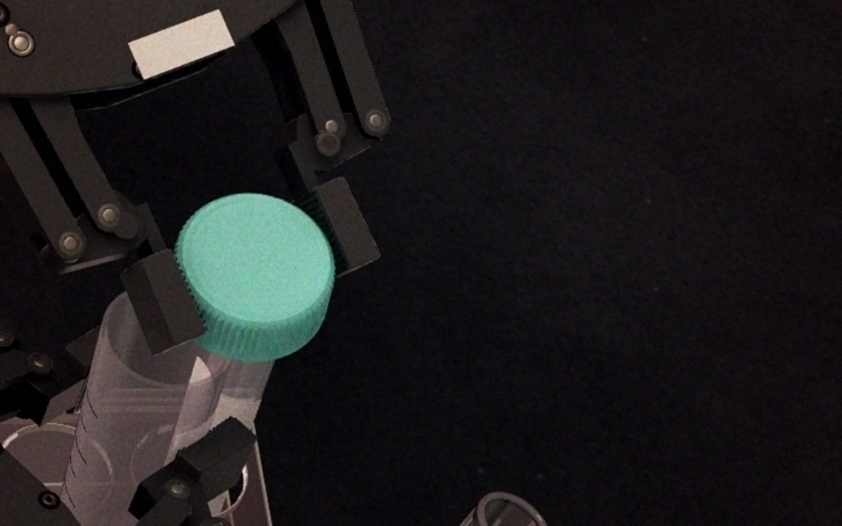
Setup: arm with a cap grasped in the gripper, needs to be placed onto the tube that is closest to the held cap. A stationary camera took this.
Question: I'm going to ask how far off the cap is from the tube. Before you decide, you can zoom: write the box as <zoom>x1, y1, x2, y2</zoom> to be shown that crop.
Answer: <zoom>0, 100, 410, 510</zoom>
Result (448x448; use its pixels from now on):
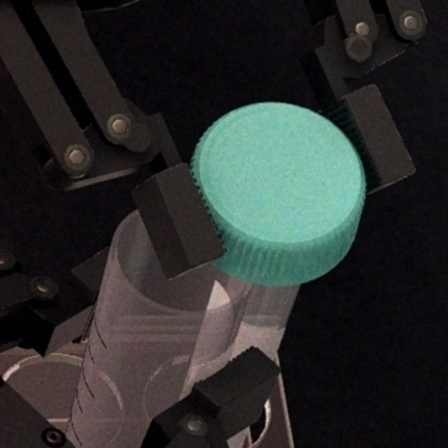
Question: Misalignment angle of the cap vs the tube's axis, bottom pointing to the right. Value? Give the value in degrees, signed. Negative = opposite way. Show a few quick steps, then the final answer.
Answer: Bottom at [269, 209]
10 mm back along its center line: [277, 182]
If it were straight, that would be at [279, 176]
The difference has a component of 0.6 px to the left
At about 5.29 px/mm, that's 0.6 / 5.29 = 0.1 mm
Its rear end leans asin(0.1 / 10) = 1° that way, so its bottom points to the right
=> 1
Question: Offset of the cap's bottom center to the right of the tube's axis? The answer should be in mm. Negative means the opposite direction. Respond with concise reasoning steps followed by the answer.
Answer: Bottom at [269, 209], tube at [184, 256]
Gap along the axis ≈ 6.0 mm
Pushed straight on, it lands at [263, 229]
Its miss has a component of 68.4 px to the right
Scale that way ≈ 5.23 px/mm
Offset = 68.4 / 5.23 = 13.1 mm
=> 13.1
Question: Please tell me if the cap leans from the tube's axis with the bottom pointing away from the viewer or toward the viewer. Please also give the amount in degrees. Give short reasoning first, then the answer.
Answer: Bottom at [269, 209]
10 mm back along its center line: [277, 182]
If it were straight, that would be at [279, 176]
The difference has a component of 6.1 px toward the viewer
At about 3.95 px/mm, that's 6.1 / 3.95 = 1.5 mm
Its rear end leans asin(1.5 / 10) = 9° that way, so its bottom points away from the viewer
=> away, 9 degrees
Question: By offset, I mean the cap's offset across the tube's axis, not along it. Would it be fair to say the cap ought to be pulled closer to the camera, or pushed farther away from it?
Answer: pulled
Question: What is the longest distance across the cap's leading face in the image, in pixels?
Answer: 178 px
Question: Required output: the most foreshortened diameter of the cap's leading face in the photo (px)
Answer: 150 px
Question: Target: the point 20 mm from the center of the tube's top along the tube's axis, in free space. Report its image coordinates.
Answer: [202, 190]
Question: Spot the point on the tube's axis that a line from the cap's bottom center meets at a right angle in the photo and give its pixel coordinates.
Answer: [189, 237]
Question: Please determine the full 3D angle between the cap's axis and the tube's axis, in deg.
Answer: 9 degrees
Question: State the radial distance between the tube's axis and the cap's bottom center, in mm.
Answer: 17.9 mm
